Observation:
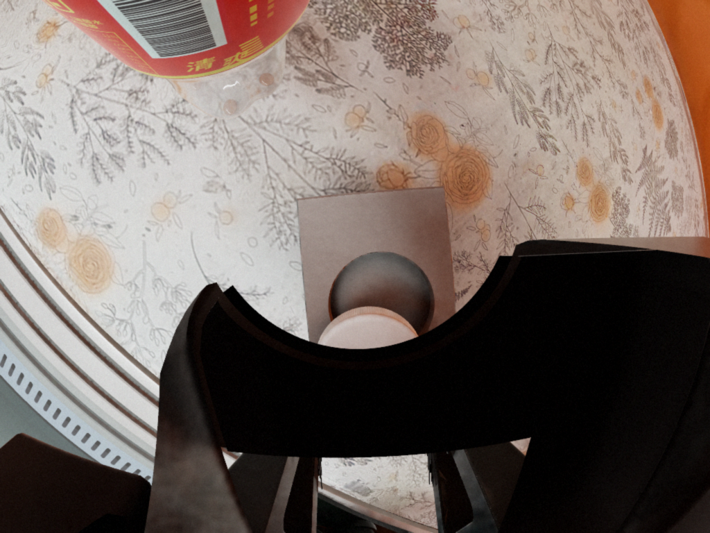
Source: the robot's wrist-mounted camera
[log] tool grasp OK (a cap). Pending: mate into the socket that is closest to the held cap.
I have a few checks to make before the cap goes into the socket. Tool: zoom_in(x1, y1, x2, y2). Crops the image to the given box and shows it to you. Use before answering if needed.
zoom_in(210, 210, 510, 510)
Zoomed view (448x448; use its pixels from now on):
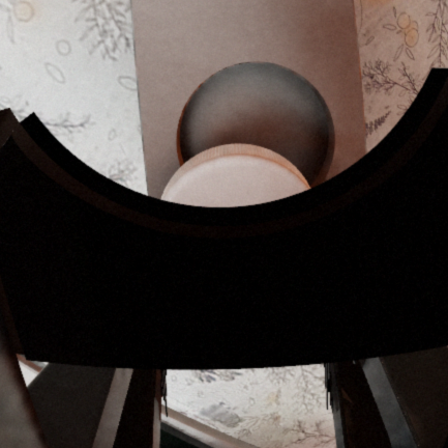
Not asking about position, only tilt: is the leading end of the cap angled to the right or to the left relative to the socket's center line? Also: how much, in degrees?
0 degrees
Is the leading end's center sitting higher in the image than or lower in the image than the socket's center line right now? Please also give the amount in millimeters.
lower, 18.9 mm
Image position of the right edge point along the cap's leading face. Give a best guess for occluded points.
(316, 220)
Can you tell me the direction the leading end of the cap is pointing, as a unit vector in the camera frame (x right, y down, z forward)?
[0.02, -0.01, 1.00]
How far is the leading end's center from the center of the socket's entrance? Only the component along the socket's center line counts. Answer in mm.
Unclear from nearly end-on: probably 4 to 18 mm. A side view would settle it.
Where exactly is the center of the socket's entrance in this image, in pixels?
(256, 142)
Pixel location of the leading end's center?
(237, 222)
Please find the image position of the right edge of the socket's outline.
(335, 141)
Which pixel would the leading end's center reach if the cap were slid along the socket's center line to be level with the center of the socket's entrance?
(237, 212)
